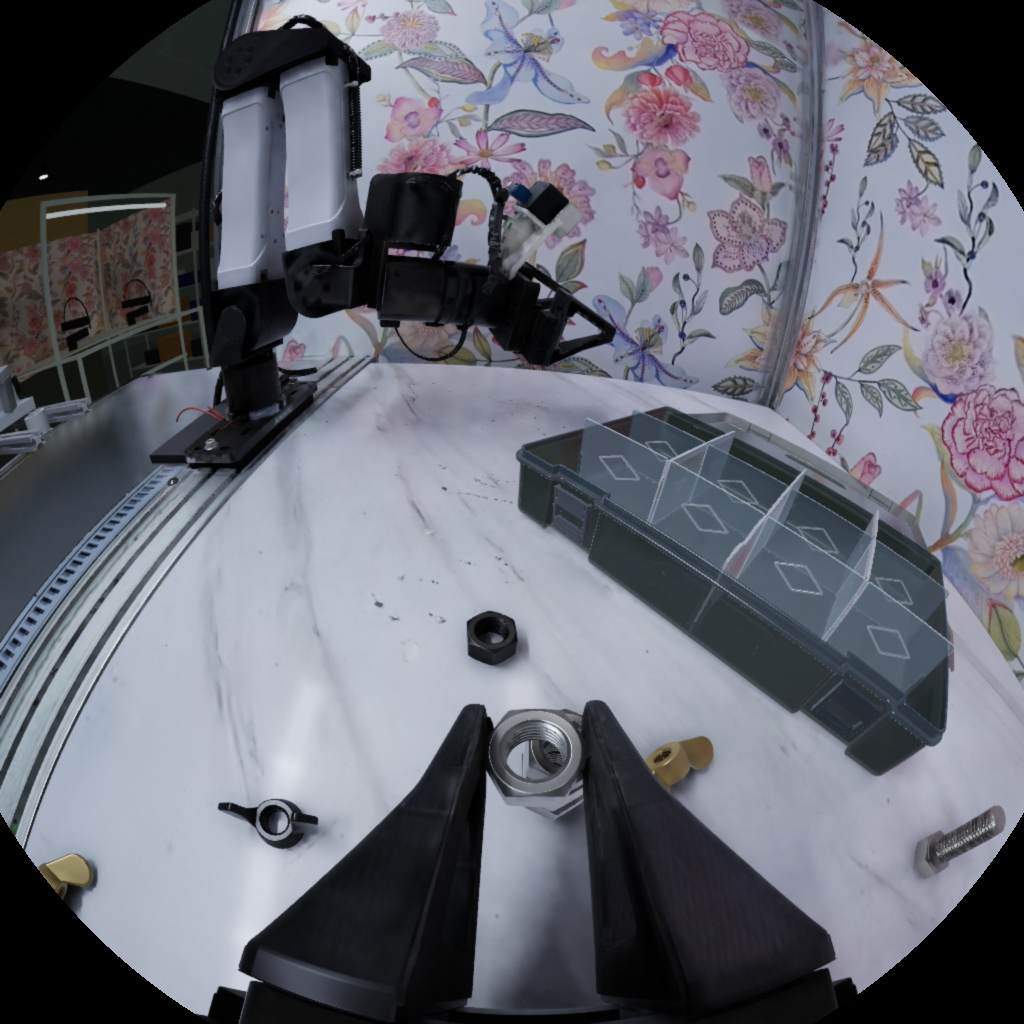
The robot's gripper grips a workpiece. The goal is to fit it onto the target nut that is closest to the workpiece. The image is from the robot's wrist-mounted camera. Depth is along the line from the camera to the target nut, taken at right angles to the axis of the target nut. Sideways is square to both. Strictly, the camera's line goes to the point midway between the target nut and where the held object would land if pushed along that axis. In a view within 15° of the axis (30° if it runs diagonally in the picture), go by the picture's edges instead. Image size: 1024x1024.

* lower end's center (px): [534, 765]
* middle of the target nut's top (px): [567, 743]
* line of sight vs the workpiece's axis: 19°
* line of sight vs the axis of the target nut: 25°
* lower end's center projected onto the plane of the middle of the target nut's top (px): [529, 777]
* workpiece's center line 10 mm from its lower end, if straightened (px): [540, 752]

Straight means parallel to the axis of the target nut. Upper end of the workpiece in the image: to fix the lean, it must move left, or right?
right

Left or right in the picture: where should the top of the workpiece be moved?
Right

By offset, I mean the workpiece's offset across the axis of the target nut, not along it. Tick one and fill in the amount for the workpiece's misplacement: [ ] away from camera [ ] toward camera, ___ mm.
Toward camera, 15.0 mm

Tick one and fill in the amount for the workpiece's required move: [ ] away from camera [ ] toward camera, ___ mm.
Away from camera, 15.0 mm

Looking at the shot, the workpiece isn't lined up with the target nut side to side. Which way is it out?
Left

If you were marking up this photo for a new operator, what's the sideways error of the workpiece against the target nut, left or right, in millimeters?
Left, 5.8 mm

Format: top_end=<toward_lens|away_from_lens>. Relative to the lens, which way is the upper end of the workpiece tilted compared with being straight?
top_end=toward_lens

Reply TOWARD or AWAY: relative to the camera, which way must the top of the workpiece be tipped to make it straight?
AWAY
